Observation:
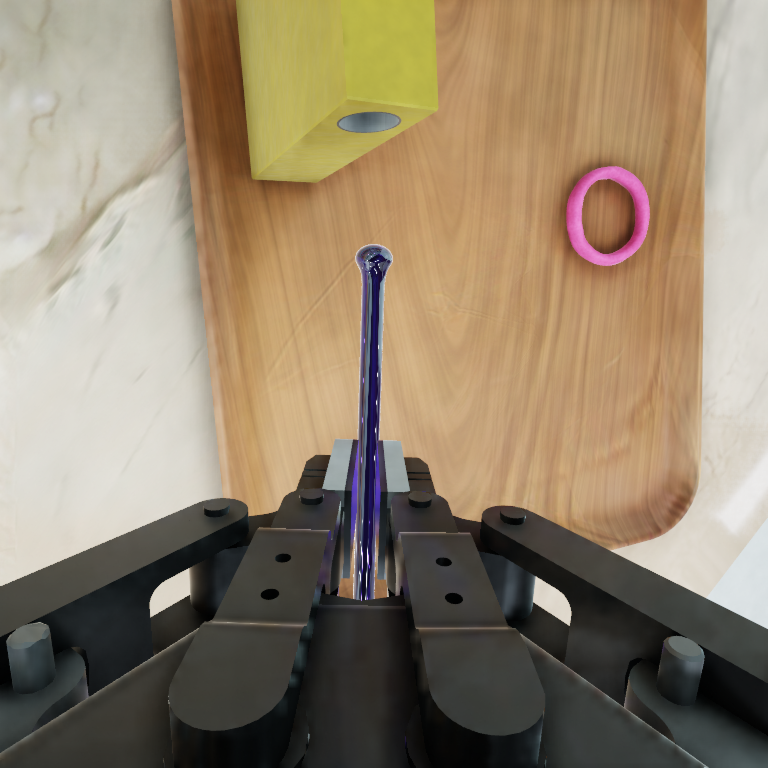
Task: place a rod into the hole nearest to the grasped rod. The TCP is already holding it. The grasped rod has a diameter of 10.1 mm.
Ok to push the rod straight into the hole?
Not yet. Swing the rod's tail end 5° to the right, pivoting on its leading end. Move the rod 8.5 mm toward the viewer. Then slide it straight in.
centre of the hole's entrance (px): [369, 122]
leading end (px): [374, 244]
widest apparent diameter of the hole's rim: 60 px
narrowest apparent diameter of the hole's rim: 19 px
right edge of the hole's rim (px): [398, 121]
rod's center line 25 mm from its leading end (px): [371, 337]
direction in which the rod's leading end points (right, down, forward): [0.03, -0.99, -0.14]

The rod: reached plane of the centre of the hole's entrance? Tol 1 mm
no
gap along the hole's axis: 28.3 mm
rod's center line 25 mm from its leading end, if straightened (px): [379, 336]
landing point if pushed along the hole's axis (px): [367, 133]
